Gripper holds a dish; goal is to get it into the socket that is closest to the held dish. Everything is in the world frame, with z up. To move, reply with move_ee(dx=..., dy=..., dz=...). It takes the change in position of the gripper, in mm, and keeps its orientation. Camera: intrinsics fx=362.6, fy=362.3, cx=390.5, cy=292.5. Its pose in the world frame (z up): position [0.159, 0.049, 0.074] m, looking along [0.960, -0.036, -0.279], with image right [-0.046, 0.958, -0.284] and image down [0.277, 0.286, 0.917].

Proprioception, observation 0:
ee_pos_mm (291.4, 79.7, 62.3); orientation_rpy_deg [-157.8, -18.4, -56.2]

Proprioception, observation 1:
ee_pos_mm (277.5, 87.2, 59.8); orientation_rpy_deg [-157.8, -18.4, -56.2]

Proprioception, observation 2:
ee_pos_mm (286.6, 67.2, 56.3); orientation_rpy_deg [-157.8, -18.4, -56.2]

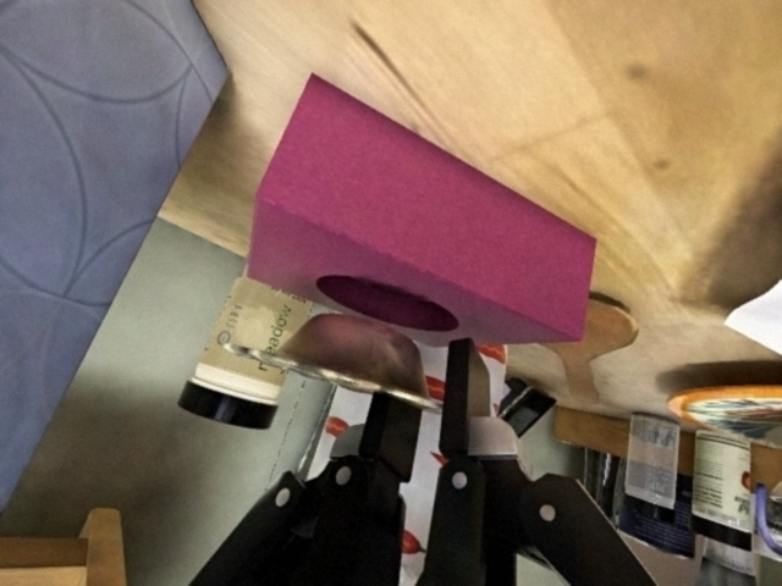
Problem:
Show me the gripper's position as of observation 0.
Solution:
(291.4, 79.7, 62.3)
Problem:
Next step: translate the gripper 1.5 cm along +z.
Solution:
move_ee(dx=0.0, dy=0.0, dz=15.0)
